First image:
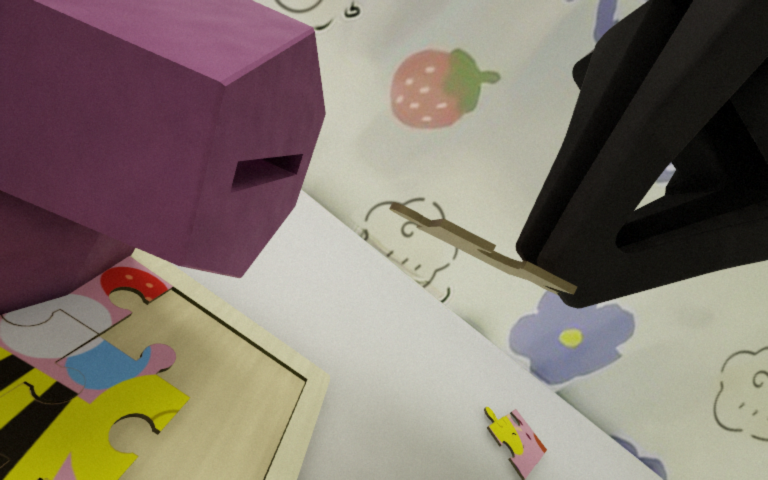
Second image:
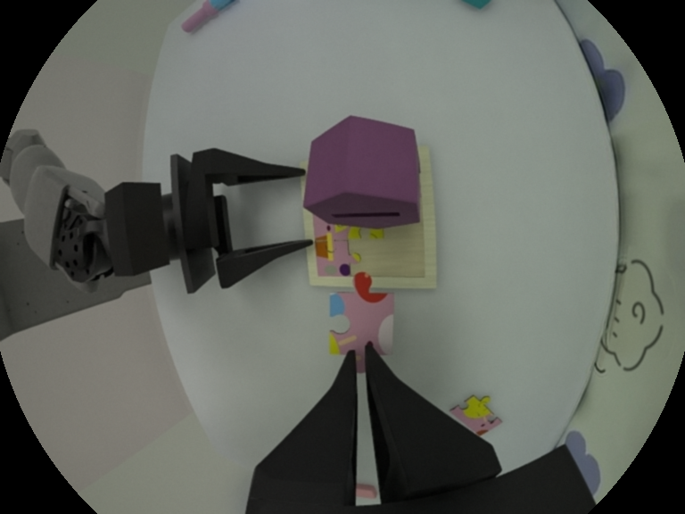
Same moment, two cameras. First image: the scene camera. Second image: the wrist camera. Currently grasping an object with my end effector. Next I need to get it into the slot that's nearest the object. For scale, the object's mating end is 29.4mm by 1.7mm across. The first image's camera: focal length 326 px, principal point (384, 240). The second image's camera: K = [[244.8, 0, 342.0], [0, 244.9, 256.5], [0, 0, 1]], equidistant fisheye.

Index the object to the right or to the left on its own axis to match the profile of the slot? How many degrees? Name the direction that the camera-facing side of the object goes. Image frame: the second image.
Left, 18°

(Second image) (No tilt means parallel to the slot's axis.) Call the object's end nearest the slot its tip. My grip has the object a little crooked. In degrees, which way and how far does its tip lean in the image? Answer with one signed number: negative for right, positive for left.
4°

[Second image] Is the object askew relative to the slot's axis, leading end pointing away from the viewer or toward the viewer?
Toward

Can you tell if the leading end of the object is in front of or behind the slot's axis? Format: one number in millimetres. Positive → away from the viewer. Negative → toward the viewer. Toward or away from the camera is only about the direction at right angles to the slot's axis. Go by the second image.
-3

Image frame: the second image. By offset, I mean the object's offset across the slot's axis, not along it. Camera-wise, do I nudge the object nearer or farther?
farther
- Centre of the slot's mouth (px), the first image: (274, 169)
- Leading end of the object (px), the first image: (390, 205)
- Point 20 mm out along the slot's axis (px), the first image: (354, 204)
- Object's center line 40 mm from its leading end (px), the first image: (538, 280)
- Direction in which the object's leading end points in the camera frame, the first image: [-0.89, -0.44, -0.09]
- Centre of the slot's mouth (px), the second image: (365, 214)
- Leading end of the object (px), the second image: (362, 271)
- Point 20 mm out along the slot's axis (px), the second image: (362, 255)
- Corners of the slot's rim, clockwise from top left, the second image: (330, 214), (398, 212), (400, 216), (335, 217)
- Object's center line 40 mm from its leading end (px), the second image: (361, 356)
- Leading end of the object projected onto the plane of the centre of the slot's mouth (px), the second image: (365, 213)
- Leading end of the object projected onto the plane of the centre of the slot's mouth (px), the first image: (279, 156)

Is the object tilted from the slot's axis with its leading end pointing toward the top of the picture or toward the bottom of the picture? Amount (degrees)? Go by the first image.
Up, 3°
